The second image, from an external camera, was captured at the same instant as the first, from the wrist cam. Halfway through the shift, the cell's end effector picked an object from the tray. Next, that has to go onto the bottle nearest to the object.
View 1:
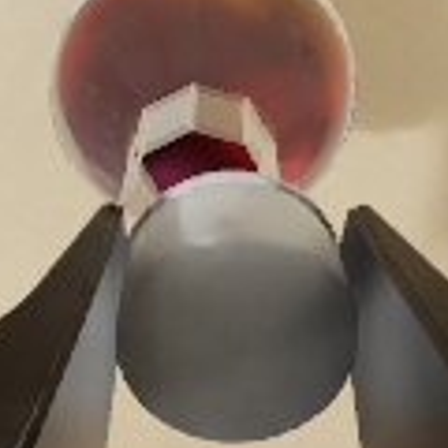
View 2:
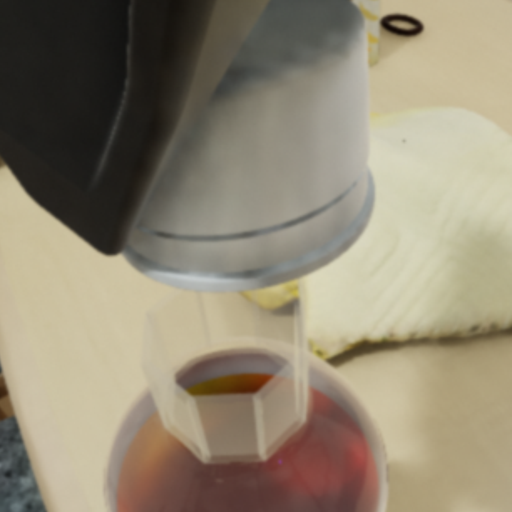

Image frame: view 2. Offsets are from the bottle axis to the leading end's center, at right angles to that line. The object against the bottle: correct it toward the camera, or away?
toward the camera
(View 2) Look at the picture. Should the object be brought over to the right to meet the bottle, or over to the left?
left
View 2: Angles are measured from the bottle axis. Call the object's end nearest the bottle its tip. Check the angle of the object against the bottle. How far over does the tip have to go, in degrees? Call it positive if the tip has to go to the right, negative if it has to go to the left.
-3°
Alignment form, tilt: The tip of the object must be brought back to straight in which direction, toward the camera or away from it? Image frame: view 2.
The tip must be brought back 3° away from the camera.
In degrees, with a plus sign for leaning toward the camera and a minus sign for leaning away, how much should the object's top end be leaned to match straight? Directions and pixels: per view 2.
+3°
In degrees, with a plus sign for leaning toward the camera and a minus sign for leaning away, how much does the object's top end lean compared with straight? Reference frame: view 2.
-3°
